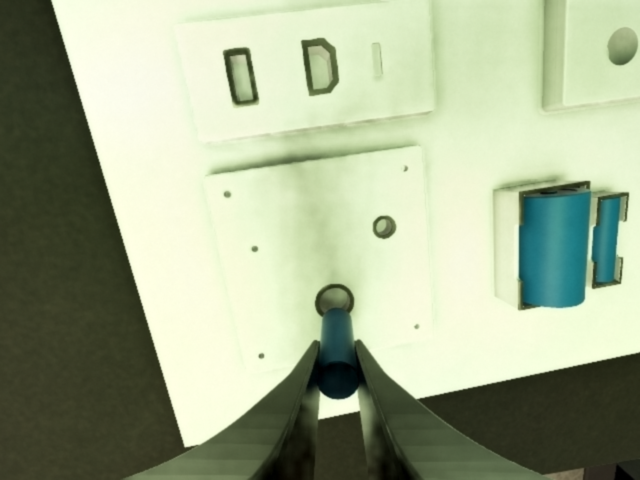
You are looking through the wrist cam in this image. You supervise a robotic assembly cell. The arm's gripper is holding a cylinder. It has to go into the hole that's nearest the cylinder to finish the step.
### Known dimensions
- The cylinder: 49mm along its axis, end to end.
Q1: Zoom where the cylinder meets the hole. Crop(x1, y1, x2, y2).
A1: crop(270, 240, 420, 390)
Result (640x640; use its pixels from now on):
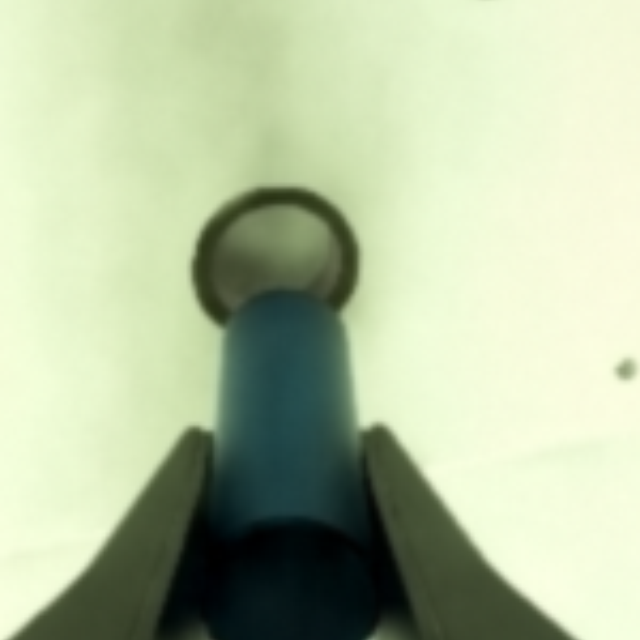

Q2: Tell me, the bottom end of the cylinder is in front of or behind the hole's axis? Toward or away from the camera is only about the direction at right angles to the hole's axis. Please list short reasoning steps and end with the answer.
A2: Leading end at [285, 347], hole at [277, 267]
Gap along the axis ≈ 6.4 mm
Pushed straight in, it lands at [277, 323]
Its miss has a component of 53.0 px away from the viewer
Scale that way ≈ 7.08 px/mm
Offset = 53.0 / 7.08 = 7.5 mm
Answer: behind

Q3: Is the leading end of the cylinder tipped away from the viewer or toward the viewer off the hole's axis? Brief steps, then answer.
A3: Leading end at [285, 347]
30 mm back along its center line: [287, 480]
If it were straight, that would be at [333, 486]
The difference has a component of 19.4 px toward the viewer
At about 8.68 px/mm, that's 19.4 / 8.68 = 2.2 mm
Its back end leans asin(2.2 / 30) = 4° that way, so its leading end points away from the viewer
Answer: away

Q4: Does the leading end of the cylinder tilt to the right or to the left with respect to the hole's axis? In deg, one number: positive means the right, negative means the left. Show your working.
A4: Leading end at [285, 347]
30 mm back along its center line: [287, 480]
If it were straight, that would be at [333, 486]
The difference has a component of 40.9 px to the left
At about 9.83 px/mm, that's 40.9 / 9.83 = 4.2 mm
Its back end leans asin(4.2 / 30) = 8° that way, so its leading end points to the right
Answer: 8

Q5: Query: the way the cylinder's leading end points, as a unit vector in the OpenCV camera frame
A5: [0.05, -0.18, 0.98]
